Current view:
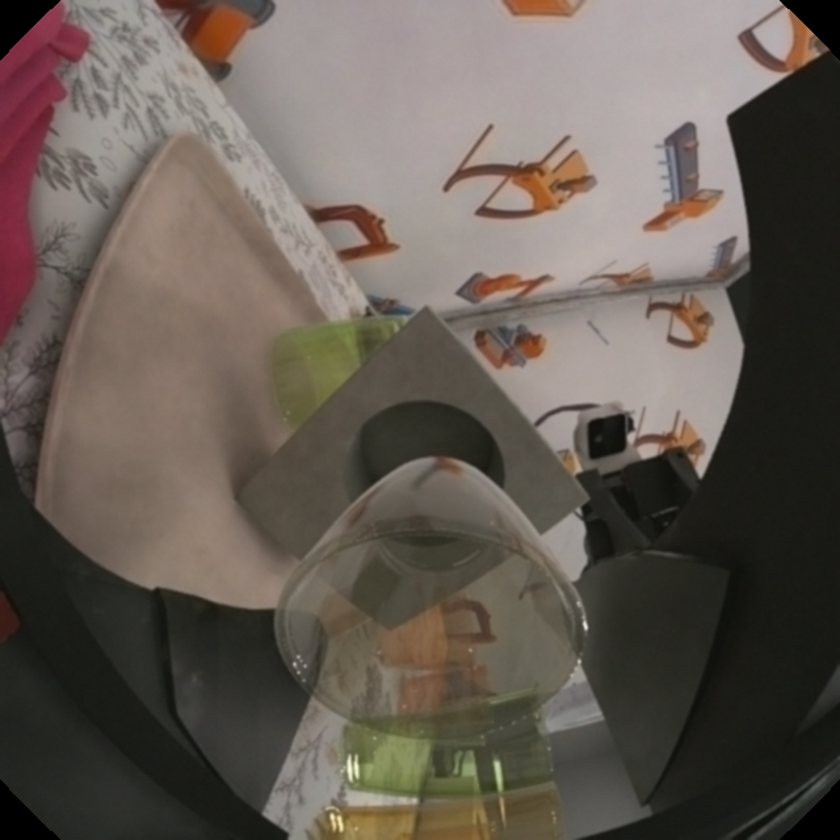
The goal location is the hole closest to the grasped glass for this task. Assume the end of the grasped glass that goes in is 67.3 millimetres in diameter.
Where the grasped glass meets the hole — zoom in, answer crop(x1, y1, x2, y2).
crop(120, 320, 640, 840)
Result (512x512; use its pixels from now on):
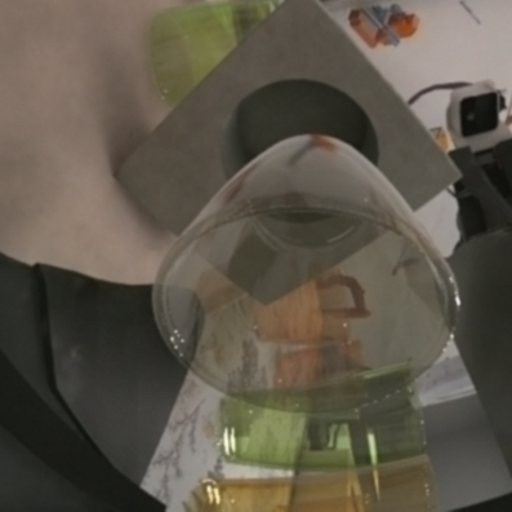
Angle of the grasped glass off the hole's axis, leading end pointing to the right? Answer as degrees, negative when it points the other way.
+1
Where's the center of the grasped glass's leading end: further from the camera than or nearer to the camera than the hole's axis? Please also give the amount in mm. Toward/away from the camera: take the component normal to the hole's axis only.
further, 11 mm
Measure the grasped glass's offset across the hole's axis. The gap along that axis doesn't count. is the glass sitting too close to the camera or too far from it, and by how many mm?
too far from the camera, 11 mm
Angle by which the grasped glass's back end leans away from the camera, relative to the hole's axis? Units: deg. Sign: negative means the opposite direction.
-6
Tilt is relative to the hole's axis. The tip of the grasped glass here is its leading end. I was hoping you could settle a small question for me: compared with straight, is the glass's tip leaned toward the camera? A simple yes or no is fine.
No
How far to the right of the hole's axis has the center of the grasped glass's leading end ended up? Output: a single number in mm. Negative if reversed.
+7
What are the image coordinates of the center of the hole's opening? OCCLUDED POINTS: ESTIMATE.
(298, 157)
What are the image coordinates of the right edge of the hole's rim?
(378, 161)
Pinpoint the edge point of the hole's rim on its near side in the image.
(302, 79)
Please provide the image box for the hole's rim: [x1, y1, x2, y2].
[219, 79, 378, 223]
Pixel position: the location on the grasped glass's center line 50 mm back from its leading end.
(308, 268)
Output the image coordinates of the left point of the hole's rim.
(219, 151)
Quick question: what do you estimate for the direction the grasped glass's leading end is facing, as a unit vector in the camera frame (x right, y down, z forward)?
[0.06, -0.20, 0.98]
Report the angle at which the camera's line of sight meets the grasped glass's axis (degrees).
26 degrees
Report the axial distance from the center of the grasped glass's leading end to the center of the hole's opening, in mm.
13 mm
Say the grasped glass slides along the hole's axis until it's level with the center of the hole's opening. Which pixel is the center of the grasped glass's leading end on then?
(312, 180)
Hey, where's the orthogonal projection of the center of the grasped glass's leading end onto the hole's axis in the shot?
(296, 171)
